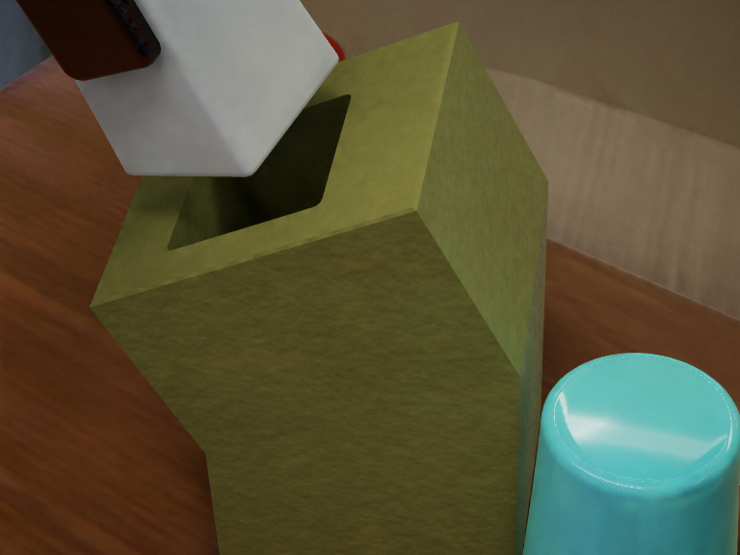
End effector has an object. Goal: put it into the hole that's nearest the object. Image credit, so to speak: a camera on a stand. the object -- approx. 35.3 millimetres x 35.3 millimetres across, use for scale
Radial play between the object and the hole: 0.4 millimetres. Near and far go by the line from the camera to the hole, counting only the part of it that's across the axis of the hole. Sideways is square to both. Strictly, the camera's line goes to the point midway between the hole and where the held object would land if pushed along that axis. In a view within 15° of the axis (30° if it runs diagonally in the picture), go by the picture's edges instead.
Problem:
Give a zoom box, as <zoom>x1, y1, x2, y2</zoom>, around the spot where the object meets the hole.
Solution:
<zoom>80, 0, 490, 410</zoom>
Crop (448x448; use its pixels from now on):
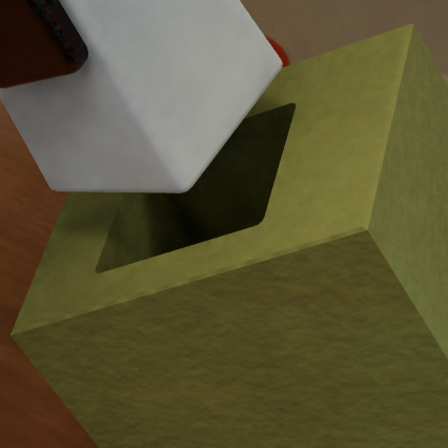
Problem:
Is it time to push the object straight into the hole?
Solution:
No. Turn the object 21.7 deg counterclockwise, as seen from its tail end. Shift the object 2 mm left. Then guide it straight in.
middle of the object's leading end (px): (168, 129)
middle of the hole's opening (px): (196, 186)
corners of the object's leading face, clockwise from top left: (150, 70), (288, 64), (189, 196), (50, 194)
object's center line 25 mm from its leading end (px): (101, 22)
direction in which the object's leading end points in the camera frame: [0.43, 0.71, 0.56]
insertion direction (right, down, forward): [0.46, 0.70, 0.55]
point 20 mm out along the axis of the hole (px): (141, 105)
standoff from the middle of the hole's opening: 13 mm
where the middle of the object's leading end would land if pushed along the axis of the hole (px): (203, 181)
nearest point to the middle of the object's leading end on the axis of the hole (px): (161, 135)
